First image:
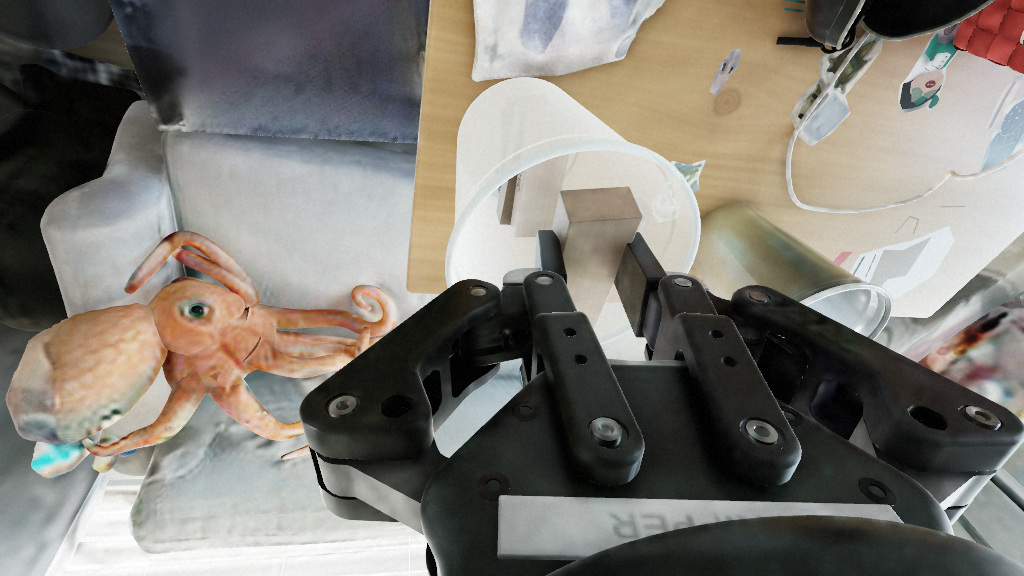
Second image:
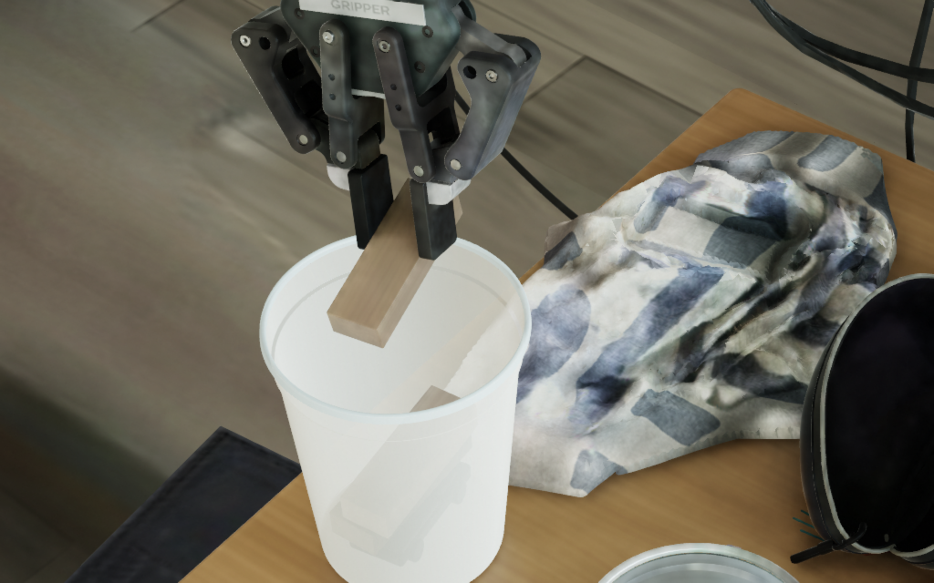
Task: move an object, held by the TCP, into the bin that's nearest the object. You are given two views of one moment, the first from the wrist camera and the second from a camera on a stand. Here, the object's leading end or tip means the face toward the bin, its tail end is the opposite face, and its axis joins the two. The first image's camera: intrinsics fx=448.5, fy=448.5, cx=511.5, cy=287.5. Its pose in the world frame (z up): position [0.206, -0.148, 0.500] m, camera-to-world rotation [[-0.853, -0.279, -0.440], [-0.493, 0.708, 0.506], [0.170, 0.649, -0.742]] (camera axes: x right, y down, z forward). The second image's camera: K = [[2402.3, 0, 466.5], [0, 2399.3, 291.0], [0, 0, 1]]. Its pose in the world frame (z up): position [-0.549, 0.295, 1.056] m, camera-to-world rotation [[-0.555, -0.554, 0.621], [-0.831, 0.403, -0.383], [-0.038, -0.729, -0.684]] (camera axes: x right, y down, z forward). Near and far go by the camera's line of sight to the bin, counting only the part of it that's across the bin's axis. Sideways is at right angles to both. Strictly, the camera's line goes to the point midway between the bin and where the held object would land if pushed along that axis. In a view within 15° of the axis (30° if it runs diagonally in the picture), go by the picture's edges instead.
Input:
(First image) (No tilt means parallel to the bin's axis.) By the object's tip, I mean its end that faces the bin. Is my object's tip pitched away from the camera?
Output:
No.
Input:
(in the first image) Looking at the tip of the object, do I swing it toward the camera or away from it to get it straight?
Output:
Away
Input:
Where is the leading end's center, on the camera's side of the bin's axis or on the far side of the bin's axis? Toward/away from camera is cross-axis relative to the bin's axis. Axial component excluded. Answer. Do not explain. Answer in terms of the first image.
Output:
camera's side
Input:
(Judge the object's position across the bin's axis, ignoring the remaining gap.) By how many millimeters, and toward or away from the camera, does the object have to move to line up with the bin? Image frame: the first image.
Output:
16.8 mm away from the camera.
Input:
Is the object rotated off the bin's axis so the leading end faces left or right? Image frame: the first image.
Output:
right
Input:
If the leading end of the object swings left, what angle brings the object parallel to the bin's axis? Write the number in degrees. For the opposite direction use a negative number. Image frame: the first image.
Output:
6
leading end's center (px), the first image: [574, 258]
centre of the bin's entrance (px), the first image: [576, 268]
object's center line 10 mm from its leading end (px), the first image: [580, 277]
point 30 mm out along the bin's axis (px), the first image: [596, 314]
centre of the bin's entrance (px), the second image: [395, 319]
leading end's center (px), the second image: [398, 271]
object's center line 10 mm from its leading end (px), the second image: [394, 258]
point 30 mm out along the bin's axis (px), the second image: [390, 268]
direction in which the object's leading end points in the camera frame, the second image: [0.15, 0.56, 0.82]
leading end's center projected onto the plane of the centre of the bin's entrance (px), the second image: [400, 292]
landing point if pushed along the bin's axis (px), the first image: [566, 240]
